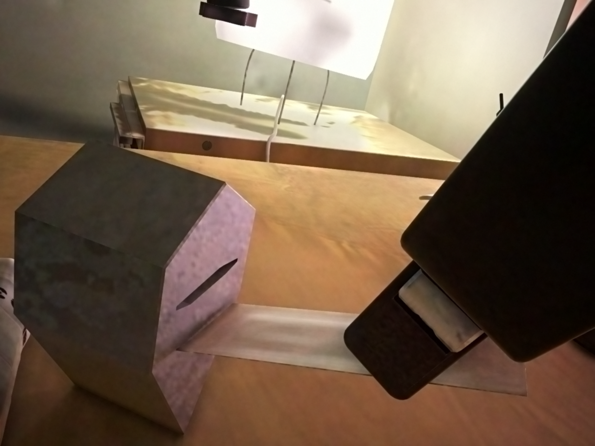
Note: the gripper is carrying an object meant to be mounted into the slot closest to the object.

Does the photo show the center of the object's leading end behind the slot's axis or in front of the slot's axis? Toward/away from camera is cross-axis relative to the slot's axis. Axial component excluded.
Behind

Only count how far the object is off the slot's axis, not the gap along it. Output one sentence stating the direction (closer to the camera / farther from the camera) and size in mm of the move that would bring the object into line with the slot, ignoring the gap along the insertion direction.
Move it 10 mm closer to the camera.

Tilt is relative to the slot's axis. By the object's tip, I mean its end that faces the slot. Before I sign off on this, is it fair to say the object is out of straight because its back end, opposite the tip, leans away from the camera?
No

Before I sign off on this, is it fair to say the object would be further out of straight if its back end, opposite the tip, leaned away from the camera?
No

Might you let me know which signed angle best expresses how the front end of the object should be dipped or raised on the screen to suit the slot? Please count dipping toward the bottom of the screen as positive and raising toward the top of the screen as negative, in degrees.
-14°

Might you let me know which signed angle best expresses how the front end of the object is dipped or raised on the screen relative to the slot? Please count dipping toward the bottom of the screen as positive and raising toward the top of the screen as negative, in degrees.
+14°
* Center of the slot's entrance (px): [210, 281]
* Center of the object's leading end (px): [207, 325]
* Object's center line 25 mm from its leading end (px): [276, 332]
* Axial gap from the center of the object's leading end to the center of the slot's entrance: 1 mm
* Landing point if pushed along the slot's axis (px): [203, 324]
